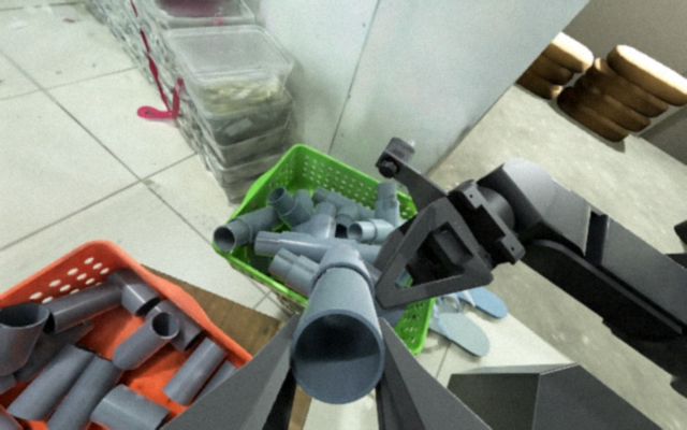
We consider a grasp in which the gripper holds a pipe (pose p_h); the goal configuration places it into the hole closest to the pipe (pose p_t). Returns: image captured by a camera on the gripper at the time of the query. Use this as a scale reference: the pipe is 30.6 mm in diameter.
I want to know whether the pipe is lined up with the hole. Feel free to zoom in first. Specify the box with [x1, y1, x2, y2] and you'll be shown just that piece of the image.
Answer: [260, 220, 420, 380]
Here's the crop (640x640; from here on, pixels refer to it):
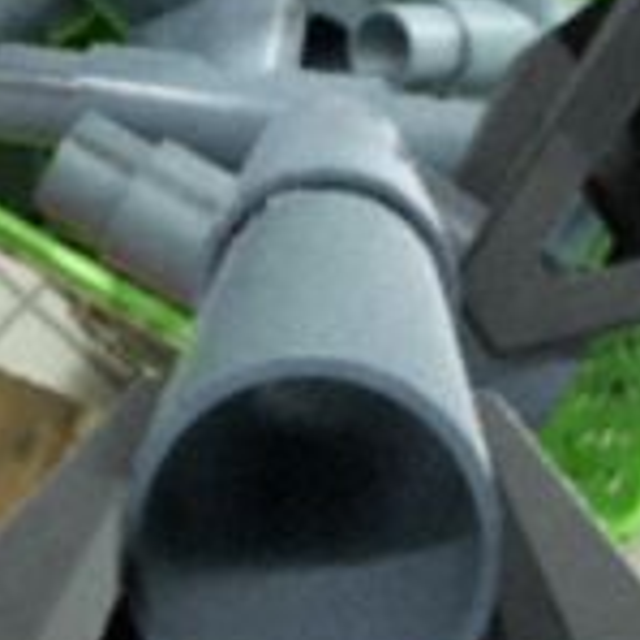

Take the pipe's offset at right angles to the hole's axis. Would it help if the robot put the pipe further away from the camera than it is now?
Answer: Yes

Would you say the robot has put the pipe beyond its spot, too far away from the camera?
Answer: No

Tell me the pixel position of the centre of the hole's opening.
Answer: [325, 300]

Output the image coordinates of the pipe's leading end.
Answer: [327, 305]

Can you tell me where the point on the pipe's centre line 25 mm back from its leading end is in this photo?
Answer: [321, 382]

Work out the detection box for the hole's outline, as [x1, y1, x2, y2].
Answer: [210, 183, 441, 417]

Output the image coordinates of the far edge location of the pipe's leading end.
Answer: [323, 419]

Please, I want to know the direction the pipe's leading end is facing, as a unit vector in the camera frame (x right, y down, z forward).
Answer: [0.02, -0.01, 1.00]

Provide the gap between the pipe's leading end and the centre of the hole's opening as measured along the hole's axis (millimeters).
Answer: 7.1

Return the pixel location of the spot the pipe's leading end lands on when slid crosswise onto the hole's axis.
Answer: [325, 316]

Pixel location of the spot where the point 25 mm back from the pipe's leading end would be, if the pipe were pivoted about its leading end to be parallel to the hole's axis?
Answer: [325, 377]

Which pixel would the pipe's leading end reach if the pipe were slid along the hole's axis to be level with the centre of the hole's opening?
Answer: [327, 289]

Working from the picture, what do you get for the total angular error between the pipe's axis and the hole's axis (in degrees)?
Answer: 2
